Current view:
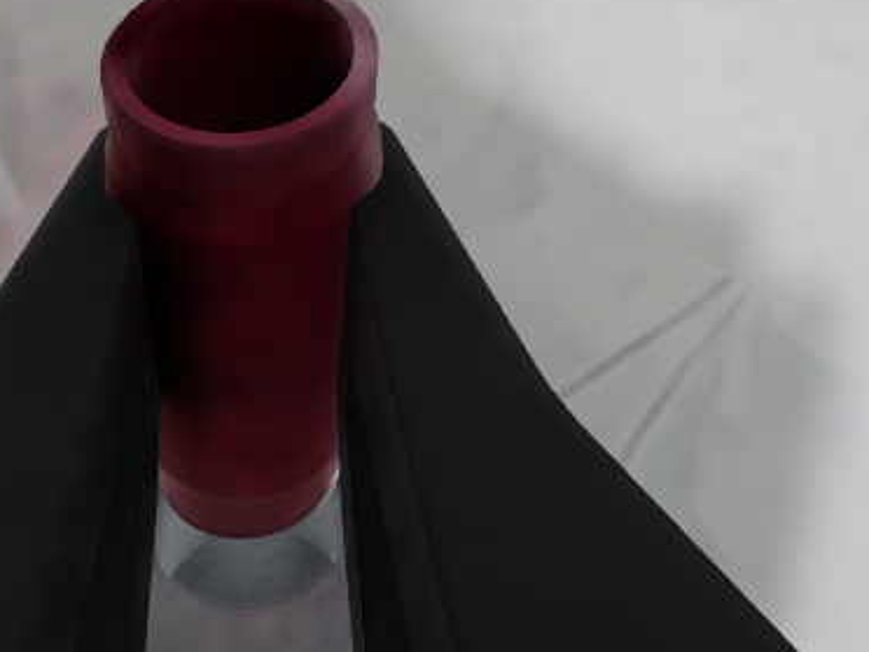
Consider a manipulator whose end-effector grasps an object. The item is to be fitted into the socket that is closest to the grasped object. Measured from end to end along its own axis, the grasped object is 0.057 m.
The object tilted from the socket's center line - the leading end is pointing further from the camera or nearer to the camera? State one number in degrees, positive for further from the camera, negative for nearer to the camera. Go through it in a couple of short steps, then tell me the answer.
If it were straight, the object would be seen about 27° from end-on
It's seen about 22° from end-on
Its back end leans 27 - 22 = 5° nearer to the camera, so its leading end points further from the camera
Final answer: +5
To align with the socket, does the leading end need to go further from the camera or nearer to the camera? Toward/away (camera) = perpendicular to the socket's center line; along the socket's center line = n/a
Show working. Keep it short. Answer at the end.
Leading end at [251, 466], socket at [252, 522]
Gap along the axis ≈ 6.2 mm
Pushed straight in, it lands at [251, 499]
Its miss has a component of 22.7 px further from the camera
Scale that way ≈ 10.93 px/mm
Offset = 22.7 / 10.93 = 2.1 mm
Final answer: Nearer
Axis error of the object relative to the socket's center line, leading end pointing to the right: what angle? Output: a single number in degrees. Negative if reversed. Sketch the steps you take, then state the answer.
Leading end at [251, 466]
50 mm back along its center line: [241, 128]
If it were straight, that would be at [252, 77]
The difference has a component of 10.2 px to the left
At about 17.16 px/mm, that's 10.2 / 17.16 = 0.6 mm
Its back end leans asin(0.6 / 50) = 1° that way, so its leading end points to the right
Final answer: +1
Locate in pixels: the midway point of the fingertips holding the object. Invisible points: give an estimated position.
[247, 186]
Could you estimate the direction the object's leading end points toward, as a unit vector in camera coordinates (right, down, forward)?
[-0.04, 0.59, 0.81]
